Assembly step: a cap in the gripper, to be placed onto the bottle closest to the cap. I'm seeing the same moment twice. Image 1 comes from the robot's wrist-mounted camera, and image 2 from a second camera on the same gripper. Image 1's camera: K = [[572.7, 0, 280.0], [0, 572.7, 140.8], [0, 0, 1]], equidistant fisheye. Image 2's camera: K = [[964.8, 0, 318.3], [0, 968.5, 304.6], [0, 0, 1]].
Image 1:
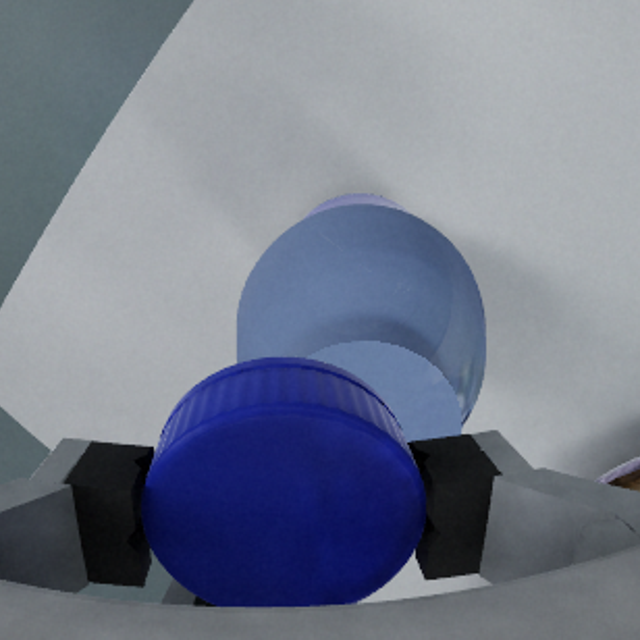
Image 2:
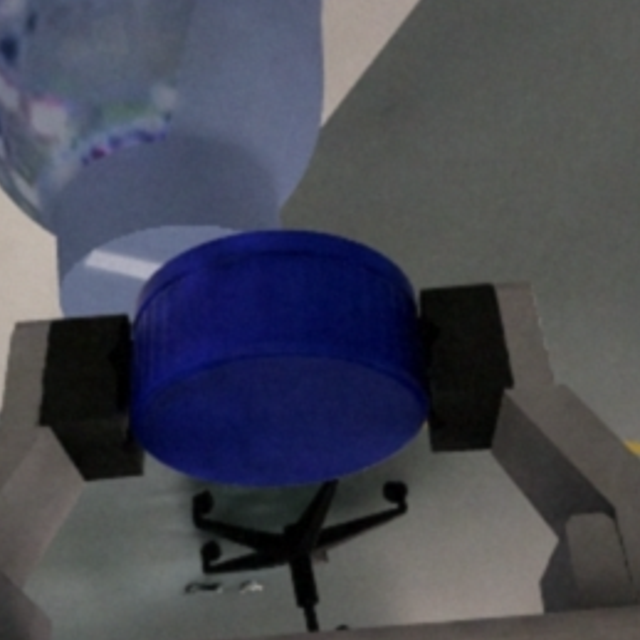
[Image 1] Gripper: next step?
Tilt the cap's tail end 8° left, pivoting on its leading end. Move the cap 13 mm right and 4 mm closer to the camera. Then slide it straight on.
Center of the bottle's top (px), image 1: [365, 431]
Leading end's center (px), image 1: [281, 466]
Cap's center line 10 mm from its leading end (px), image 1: [282, 498]
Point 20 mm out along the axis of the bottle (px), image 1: [367, 488]
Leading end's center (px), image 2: [276, 317]
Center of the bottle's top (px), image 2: [179, 296]
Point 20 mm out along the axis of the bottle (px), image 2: [197, 413]
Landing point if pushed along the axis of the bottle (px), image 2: [266, 267]
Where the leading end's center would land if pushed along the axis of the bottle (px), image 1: [287, 444]
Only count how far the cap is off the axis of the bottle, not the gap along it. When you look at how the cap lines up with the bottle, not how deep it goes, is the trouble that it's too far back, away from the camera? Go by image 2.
No
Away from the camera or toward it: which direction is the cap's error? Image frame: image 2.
Toward the camera.
